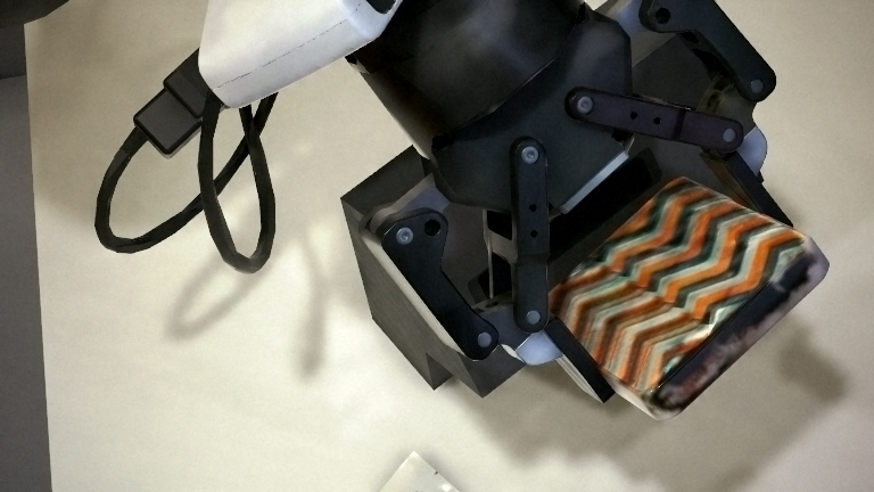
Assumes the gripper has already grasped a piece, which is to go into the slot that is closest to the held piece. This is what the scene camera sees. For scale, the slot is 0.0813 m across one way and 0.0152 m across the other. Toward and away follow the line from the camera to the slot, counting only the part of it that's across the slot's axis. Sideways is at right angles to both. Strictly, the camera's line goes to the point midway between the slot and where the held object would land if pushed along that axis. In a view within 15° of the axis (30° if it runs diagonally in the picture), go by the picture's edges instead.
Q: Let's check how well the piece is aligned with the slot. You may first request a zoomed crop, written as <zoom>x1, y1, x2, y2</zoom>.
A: <zoom>394, 12, 874, 492</zoom>
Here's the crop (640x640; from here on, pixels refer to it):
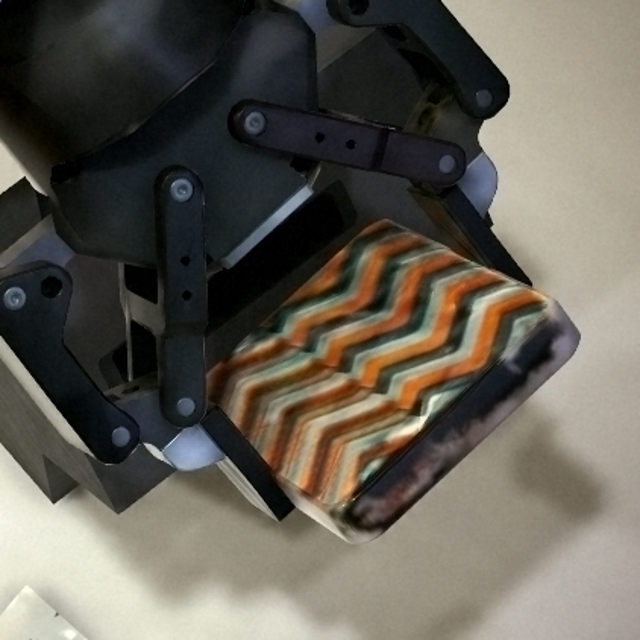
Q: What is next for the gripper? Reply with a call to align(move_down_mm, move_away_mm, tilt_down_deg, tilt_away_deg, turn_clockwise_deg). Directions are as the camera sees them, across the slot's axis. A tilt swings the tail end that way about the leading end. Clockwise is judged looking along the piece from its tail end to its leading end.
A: align(0.7, 2.3, 2, 12, 7)
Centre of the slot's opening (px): x=229, y=290
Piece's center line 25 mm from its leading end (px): x=326, y=348
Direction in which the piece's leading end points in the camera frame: [-0.36, -0.24, 0.90]
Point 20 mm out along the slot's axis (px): x=267, y=315
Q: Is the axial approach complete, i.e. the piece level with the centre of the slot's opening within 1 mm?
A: No
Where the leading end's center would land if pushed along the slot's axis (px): x=226, y=284
